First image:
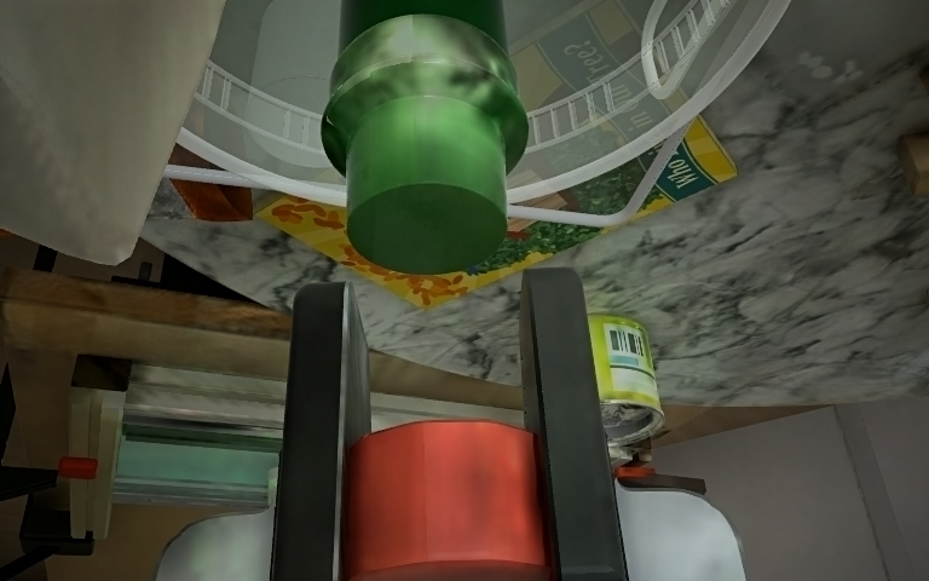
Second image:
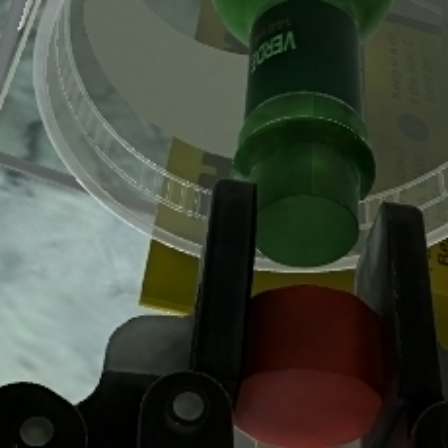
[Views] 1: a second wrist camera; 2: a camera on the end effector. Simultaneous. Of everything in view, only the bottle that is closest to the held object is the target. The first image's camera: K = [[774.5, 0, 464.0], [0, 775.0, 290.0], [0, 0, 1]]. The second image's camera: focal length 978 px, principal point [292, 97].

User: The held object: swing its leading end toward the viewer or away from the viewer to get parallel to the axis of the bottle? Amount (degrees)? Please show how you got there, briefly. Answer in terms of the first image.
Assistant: Leading end at [446, 454]
10 mm back along its center line: [449, 542]
If it were straight, that would be at [450, 542]
The difference has a component of 0.0 px toward the viewer
At about 2.11 px/mm, that's 0.0 / 2.11 = 0.0 mm
Its tail end leans asin(0.0 / 10) = 0° that way
So: 0°

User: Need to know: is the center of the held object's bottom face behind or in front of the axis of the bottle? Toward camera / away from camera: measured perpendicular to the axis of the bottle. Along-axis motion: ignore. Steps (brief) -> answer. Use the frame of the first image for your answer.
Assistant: The first image: leading end at [446, 454], bottle at [428, 233]
The second image: leading end at [305, 329], bottle at [304, 233]
Let g be the gap along the axis, d the offset away from the first image's camera, and s the offset to the right in the first image
s ≈ 1.4 mm
In the first image it looks 25.8 mm out along the axis: 0.82 g + 0.57 d = 25.8
In the second image it looks 15.0 mm out along the axis: 0.75 g - 0.64 d - 0.15 s = 15.0
Solving: g = 26.4 mm, d = 7.2 mm
So: behind

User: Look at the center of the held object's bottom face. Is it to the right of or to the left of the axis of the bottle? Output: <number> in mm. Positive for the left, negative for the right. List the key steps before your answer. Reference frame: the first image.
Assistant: Leading end at [446, 454], bottle at [428, 233]
Gap along the axis ≈ 26.4 mm
Pushed straight on, it lands at [439, 264]
Its miss has a component of 10.6 px to the right
Scale that way ≈ 7.68 px/mm
Offset = 10.6 / 7.68 = 1.4 mm
So: -1.4

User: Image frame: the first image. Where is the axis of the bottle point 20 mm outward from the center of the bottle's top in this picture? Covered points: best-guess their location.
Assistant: [432, 379]

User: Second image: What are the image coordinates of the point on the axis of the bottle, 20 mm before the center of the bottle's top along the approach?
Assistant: [303, 323]

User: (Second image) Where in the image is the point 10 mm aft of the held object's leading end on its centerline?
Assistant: [305, 384]

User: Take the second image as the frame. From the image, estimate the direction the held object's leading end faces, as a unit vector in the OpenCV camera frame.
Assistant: [0.01, -0.66, 0.75]

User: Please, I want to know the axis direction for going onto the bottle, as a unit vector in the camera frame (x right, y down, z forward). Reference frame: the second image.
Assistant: [0.02, -0.66, 0.75]

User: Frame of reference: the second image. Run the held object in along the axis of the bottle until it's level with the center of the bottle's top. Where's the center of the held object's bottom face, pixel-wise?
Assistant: [306, 205]
